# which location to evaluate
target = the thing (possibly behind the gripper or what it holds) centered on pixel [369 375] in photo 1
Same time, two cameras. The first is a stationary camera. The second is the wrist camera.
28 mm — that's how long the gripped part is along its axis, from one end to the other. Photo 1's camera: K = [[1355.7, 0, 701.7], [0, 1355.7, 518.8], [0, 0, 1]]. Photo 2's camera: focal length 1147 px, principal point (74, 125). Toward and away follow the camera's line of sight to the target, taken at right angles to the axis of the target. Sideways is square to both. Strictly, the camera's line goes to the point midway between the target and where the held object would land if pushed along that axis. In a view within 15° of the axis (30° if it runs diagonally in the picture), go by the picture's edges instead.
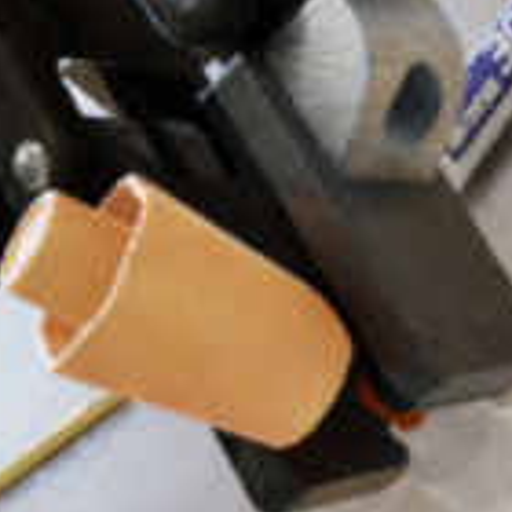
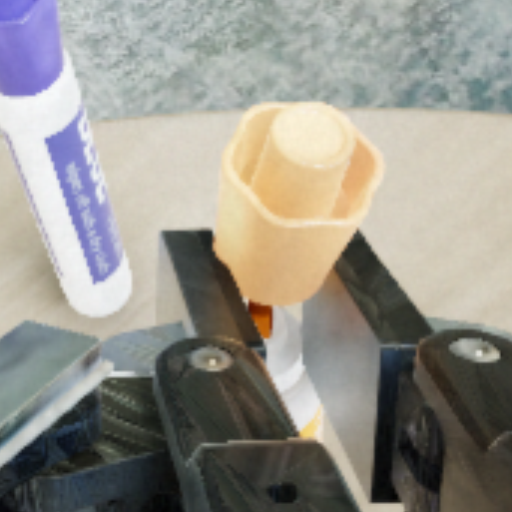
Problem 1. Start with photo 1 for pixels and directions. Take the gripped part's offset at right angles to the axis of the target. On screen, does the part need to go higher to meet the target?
Yes
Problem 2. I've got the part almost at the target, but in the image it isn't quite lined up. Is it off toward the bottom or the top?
bottom
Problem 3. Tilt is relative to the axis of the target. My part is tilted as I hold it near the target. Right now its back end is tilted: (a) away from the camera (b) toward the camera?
a
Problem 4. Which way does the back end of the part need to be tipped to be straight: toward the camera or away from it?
The back end needs to be tipped toward the camera.
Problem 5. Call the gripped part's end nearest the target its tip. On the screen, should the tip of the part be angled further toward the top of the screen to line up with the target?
No
